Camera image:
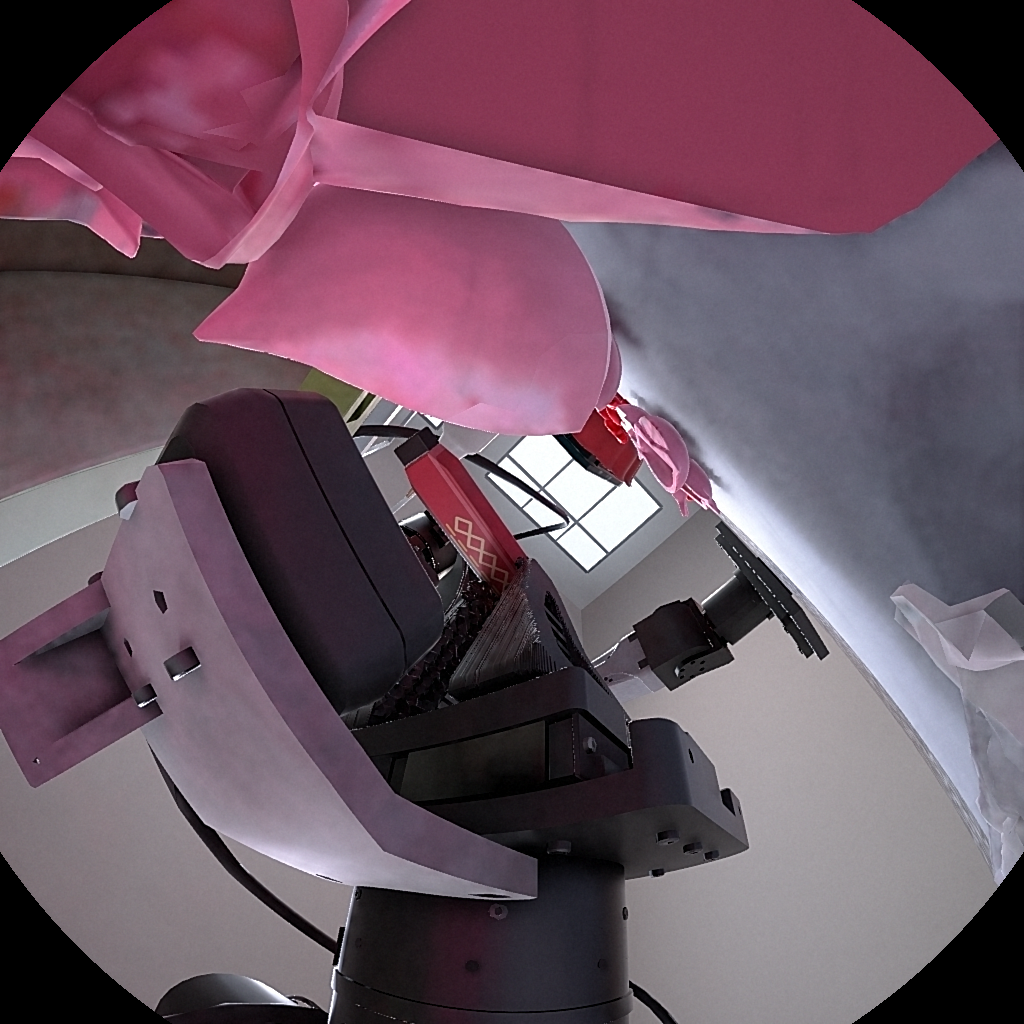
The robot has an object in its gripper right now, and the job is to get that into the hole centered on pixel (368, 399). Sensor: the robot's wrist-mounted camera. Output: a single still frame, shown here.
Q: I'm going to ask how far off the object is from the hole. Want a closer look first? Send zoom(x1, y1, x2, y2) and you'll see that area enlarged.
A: zoom(290, 330, 590, 630)
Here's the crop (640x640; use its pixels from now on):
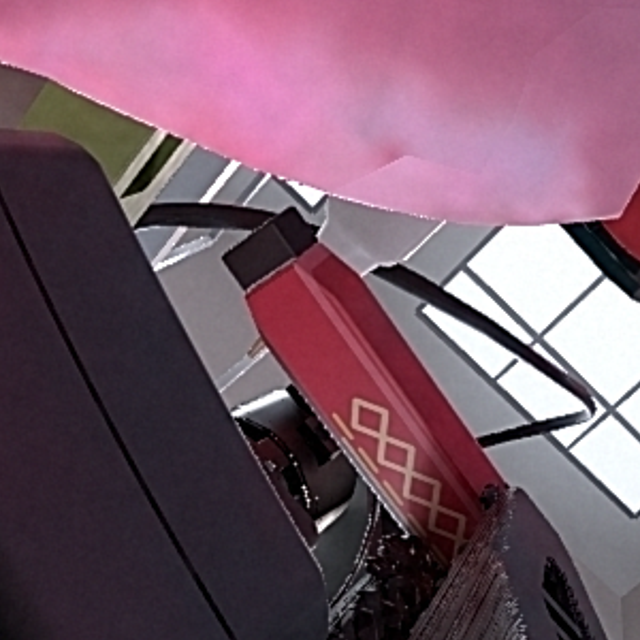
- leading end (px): (255, 229)
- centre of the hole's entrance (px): (168, 147)
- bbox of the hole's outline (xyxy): [117, 96, 219, 200]
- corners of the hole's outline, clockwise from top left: (194, 98), (219, 96), (145, 191), (117, 200)
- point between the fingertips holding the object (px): (480, 535)
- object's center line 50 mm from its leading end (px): (436, 481)
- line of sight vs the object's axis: 89°
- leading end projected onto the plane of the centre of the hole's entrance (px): (182, 161)
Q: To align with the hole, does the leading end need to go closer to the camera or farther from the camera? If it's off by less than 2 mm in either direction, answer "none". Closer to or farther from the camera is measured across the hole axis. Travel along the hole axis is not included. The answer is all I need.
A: closer
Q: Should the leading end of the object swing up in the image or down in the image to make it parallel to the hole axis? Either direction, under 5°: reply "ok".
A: down
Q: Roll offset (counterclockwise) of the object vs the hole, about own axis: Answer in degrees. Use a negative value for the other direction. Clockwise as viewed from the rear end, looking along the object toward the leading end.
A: +20
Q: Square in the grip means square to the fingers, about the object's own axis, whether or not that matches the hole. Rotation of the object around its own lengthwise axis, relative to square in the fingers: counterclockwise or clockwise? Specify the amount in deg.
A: counterclockwise, 15°
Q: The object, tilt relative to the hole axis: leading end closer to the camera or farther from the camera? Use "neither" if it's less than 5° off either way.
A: closer
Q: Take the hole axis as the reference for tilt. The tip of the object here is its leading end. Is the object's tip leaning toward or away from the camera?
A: It's leaning toward the camera.
